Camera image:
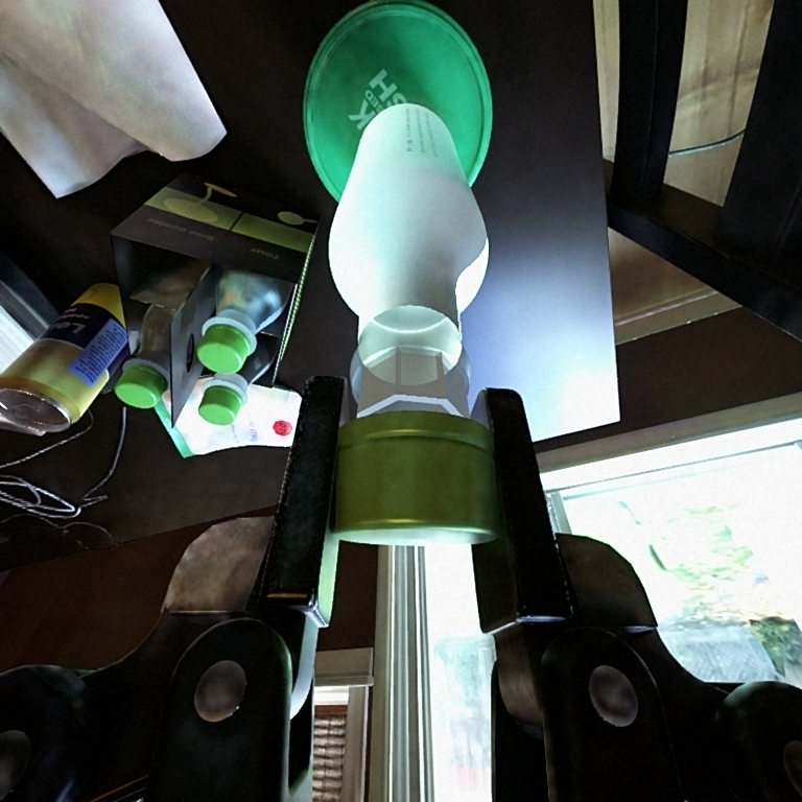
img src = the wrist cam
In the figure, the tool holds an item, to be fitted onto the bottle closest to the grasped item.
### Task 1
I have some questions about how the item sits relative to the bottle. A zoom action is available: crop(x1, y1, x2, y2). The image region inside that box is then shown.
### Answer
crop(330, 320, 620, 610)
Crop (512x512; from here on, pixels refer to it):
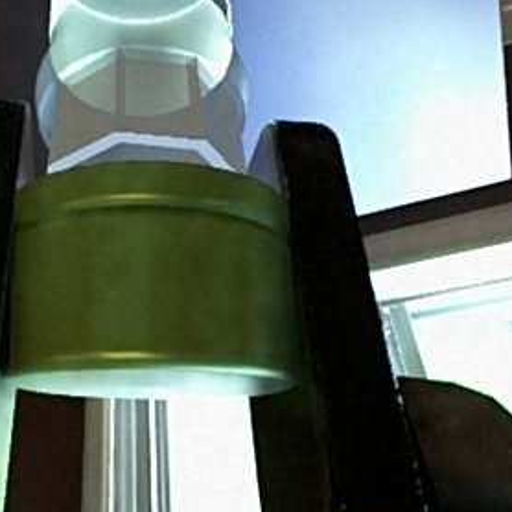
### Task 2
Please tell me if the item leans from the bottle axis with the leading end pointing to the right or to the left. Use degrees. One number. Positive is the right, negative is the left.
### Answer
1
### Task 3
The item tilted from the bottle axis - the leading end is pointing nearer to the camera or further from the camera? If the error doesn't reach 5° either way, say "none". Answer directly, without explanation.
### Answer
nearer
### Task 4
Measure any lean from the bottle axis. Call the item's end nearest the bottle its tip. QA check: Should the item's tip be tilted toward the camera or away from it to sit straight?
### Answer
The tip should be tilted 16° away from the camera.
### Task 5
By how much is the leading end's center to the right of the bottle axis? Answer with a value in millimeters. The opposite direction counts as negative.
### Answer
0
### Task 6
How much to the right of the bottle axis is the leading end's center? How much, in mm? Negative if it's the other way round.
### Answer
0
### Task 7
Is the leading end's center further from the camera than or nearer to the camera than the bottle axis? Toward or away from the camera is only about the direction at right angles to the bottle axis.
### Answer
nearer
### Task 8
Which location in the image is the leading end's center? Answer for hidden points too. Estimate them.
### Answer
x=146, y=215
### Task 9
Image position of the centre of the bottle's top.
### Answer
x=143, y=201
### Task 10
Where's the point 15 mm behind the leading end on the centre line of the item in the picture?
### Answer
x=145, y=374
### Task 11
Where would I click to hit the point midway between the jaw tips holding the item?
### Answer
x=143, y=159
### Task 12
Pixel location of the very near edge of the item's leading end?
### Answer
x=144, y=159
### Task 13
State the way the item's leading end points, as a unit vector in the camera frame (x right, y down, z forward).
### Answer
[0.02, -0.90, 0.43]
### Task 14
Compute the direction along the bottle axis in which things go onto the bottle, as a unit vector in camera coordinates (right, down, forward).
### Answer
[0.00, -0.75, 0.66]
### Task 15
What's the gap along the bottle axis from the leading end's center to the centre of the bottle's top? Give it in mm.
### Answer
4 mm
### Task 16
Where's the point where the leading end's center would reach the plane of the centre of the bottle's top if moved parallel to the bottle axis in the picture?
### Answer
x=146, y=184
